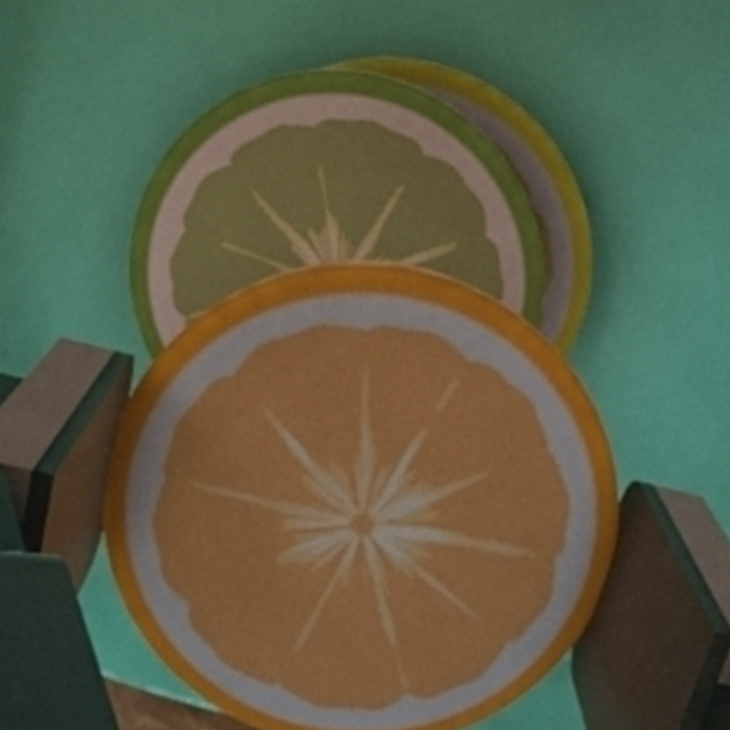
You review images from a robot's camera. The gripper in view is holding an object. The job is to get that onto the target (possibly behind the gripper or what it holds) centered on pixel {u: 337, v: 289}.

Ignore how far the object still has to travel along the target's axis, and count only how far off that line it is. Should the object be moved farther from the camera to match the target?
No
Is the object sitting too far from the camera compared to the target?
Yes
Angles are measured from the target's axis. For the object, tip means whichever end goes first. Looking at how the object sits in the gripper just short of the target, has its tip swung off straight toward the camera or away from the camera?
Its tip has swung 6° away from the camera.
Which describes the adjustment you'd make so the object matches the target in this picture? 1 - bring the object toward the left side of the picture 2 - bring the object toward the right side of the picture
1
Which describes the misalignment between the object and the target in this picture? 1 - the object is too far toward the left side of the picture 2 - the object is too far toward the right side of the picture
2
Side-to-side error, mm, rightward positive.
5 mm
